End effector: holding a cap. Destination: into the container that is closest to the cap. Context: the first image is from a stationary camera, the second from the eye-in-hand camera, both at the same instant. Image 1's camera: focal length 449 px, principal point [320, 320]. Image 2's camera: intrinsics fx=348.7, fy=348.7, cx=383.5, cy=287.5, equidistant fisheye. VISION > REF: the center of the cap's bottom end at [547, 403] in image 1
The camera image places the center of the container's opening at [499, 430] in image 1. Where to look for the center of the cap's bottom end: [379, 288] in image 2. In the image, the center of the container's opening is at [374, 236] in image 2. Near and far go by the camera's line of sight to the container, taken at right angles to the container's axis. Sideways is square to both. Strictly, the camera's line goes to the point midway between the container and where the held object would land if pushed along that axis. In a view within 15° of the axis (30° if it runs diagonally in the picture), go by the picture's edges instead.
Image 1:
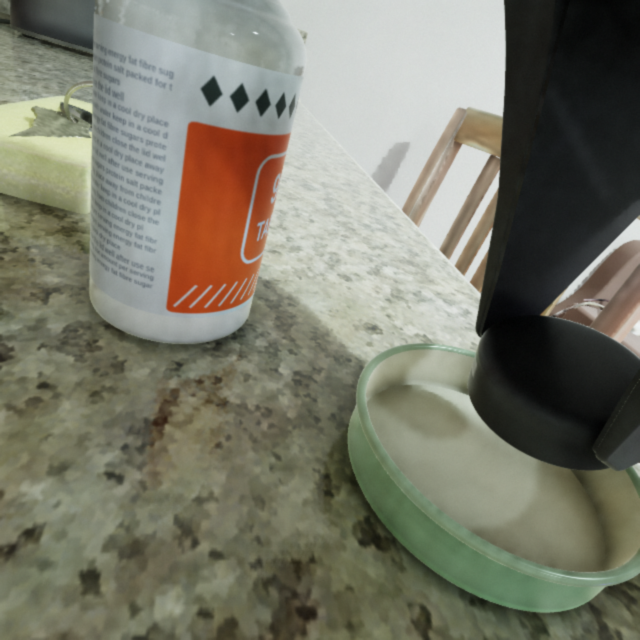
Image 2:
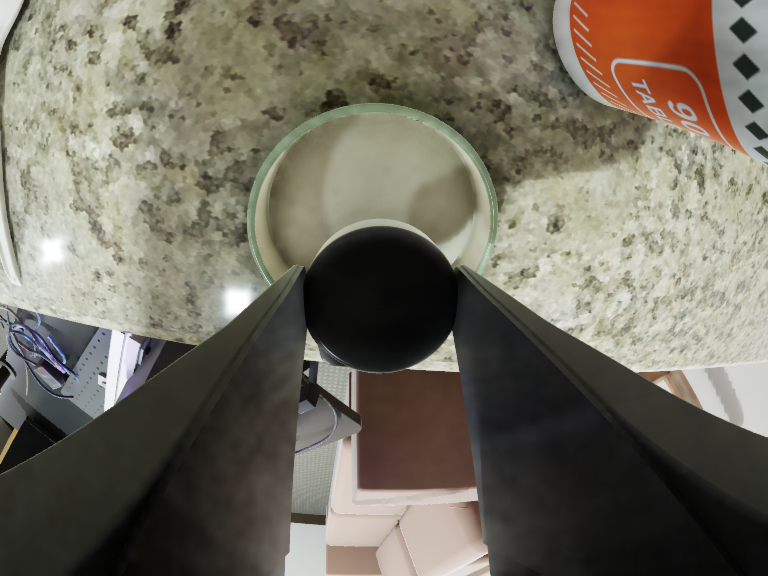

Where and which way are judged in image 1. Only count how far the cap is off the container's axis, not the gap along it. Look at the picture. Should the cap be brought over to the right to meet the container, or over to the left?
left
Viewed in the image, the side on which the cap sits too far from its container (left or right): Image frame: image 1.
Right
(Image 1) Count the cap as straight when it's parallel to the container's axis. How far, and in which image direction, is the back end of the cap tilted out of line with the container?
6° to the left
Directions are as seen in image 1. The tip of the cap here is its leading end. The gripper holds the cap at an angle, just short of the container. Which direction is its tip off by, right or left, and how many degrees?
Right, 6 degrees
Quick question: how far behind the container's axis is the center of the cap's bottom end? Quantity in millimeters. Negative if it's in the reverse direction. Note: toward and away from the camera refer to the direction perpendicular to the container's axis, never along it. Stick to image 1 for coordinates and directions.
11.7
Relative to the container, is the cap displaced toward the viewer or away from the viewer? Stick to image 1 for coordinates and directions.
Away from the viewer
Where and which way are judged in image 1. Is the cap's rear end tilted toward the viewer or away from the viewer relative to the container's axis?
Toward
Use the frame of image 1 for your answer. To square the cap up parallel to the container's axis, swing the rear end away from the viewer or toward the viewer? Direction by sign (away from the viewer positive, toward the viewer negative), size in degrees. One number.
13
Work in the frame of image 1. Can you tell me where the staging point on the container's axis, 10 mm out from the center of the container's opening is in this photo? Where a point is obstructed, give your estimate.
[519, 400]
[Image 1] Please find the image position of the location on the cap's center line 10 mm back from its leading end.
[562, 374]
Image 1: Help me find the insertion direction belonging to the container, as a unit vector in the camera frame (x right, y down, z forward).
[-0.27, 0.83, 0.49]
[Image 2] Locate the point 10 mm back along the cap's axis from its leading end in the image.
[380, 302]
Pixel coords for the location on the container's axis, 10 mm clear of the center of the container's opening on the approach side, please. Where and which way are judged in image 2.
[375, 253]
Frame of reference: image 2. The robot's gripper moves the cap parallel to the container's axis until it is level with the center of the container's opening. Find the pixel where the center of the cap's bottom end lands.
[378, 274]
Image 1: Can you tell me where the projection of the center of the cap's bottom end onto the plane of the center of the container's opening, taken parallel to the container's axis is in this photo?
[533, 424]
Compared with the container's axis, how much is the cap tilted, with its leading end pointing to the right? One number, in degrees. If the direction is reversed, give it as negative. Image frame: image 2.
0
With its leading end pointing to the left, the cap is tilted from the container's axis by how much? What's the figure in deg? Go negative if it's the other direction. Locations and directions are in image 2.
0
